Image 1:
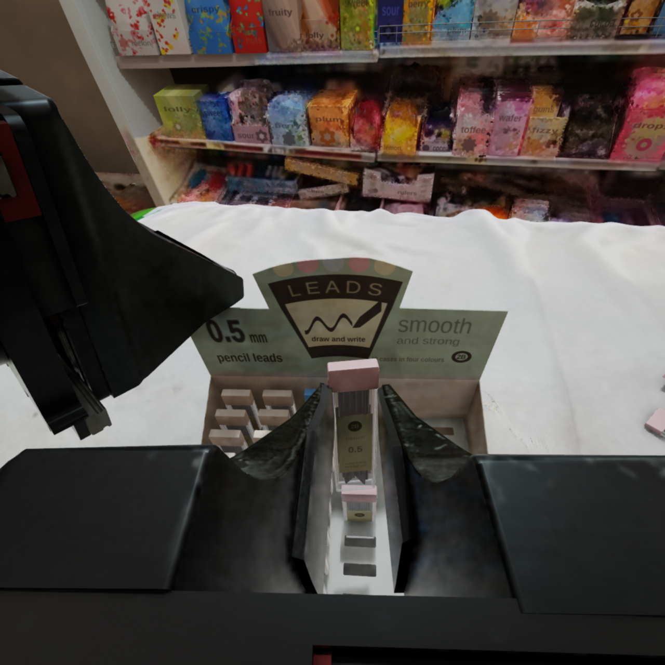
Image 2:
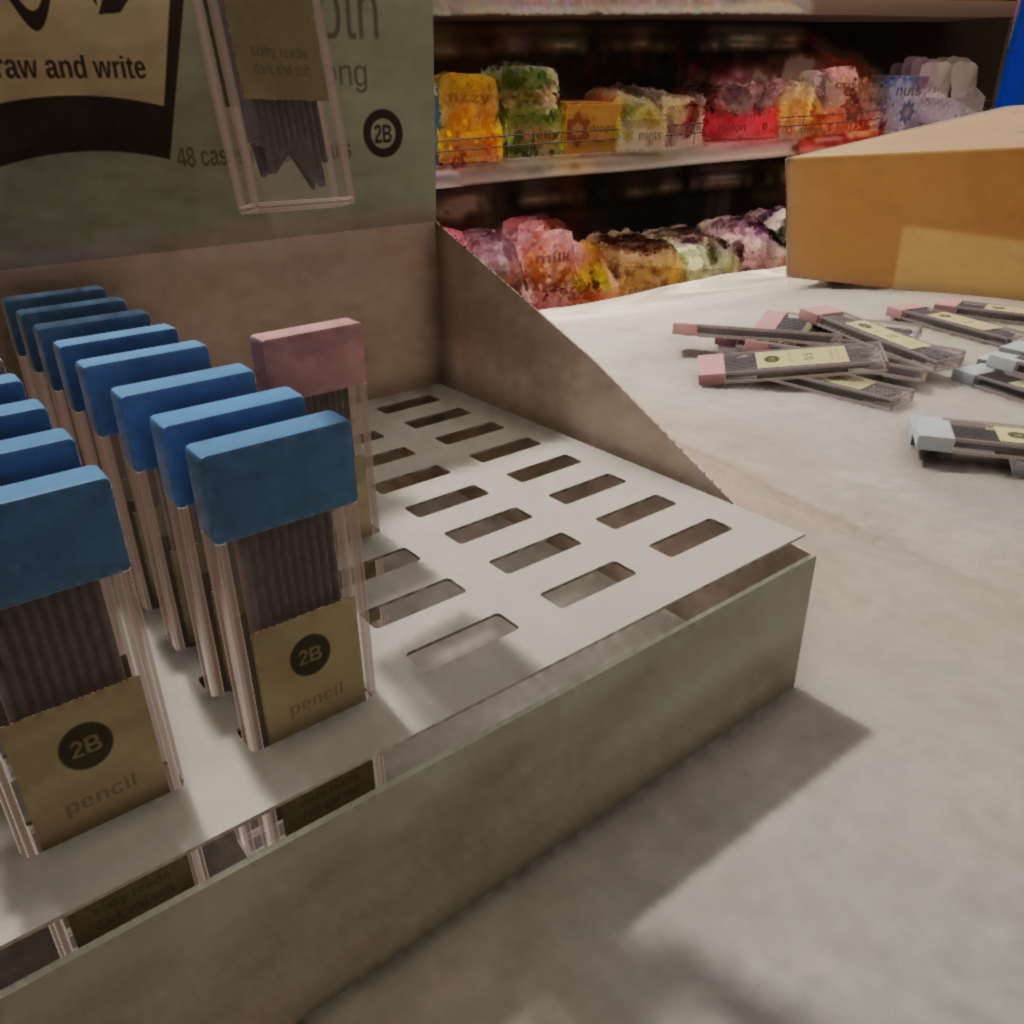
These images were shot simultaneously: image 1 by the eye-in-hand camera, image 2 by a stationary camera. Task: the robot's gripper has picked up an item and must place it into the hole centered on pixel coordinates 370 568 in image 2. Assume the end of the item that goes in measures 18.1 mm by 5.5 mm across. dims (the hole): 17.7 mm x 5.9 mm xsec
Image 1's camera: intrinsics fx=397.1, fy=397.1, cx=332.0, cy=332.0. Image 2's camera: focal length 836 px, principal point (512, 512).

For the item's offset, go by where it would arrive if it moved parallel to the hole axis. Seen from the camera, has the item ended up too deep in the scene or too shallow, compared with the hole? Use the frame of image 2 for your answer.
Too deep
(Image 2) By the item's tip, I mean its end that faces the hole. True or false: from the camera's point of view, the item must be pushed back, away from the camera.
False
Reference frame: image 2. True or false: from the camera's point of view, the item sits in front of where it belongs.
False
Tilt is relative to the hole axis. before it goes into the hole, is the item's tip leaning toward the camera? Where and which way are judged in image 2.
yes
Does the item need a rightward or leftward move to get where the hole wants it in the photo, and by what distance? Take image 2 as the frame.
Rightward, 5.1 mm
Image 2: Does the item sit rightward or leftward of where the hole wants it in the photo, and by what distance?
Leftward, 5.1 mm
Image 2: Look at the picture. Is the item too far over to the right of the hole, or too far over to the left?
left
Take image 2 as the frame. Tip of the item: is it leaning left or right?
Right.
